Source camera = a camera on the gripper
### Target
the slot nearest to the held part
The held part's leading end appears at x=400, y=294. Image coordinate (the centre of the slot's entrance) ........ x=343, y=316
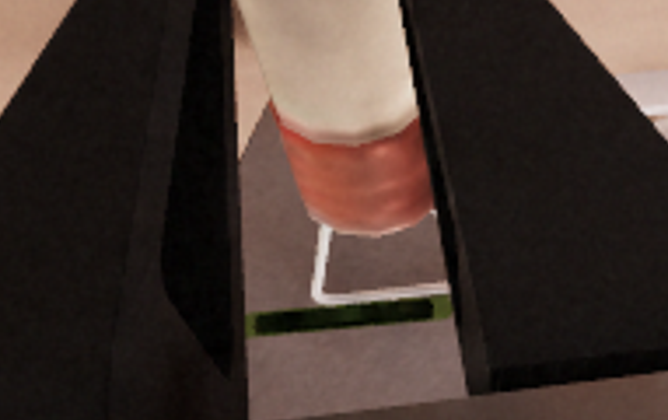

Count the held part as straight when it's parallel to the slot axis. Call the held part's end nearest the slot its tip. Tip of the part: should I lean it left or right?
Left.
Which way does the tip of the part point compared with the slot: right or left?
Right
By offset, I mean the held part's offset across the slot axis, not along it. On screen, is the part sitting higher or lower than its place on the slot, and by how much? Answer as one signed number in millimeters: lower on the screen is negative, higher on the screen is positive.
+3.0 mm
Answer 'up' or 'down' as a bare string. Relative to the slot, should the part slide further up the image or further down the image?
down
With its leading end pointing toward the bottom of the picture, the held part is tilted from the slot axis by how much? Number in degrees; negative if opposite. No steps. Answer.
8
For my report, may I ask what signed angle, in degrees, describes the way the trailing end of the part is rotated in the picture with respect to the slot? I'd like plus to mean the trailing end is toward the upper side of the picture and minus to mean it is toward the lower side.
+8°
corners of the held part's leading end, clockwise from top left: x=325, y=298, x=474, y=281, x=475, y=290, x=326, y=307
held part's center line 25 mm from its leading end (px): x=390, y=247
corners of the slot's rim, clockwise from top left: x=253, y=314, x=432, y=297, x=434, y=318, x=253, y=335
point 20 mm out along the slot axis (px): x=336, y=296
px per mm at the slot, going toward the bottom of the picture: 5.2
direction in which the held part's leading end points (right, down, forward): [0.06, 0.57, 0.82]
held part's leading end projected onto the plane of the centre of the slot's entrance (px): x=401, y=301
